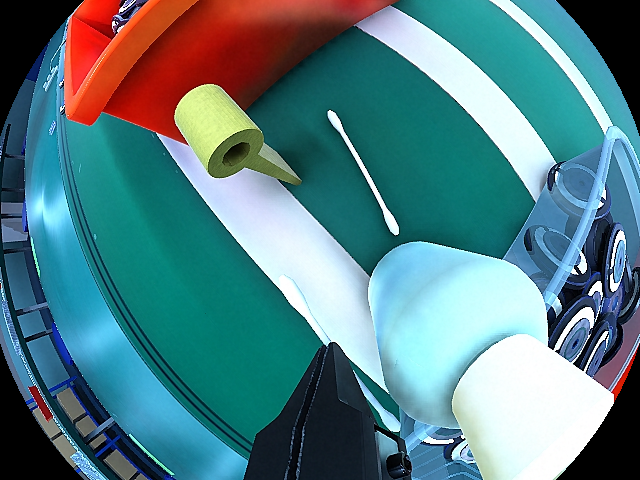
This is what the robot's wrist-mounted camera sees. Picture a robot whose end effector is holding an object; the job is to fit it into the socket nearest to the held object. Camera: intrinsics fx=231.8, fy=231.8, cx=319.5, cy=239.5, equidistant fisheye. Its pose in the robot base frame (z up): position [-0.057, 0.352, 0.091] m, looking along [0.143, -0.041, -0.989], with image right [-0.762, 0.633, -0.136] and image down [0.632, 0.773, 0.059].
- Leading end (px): (281, 275)
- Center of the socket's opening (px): (236, 154)
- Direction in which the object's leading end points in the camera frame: [-0.55, -0.83, 0.04]
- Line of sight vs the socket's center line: 58.3°
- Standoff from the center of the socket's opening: 33.3 mm
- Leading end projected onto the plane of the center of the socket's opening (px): (220, 195)
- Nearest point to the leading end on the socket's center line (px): (312, 248)
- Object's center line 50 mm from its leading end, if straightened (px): (377, 383)

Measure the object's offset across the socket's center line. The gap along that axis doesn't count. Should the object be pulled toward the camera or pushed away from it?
pulled

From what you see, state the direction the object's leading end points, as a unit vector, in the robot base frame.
[-0.10, -1.00, -0.02]

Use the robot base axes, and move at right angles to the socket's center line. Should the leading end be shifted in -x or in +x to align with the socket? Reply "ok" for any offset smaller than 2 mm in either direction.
-x

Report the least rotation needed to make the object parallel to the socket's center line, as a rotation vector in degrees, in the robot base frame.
[-1, 0, 6]

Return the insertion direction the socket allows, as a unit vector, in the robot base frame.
[0.00, -1.00, 0.00]

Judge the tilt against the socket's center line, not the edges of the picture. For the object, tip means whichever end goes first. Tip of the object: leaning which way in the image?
Right

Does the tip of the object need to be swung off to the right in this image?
No.

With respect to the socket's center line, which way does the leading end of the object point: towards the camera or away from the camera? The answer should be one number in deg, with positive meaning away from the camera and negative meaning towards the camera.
-0.7
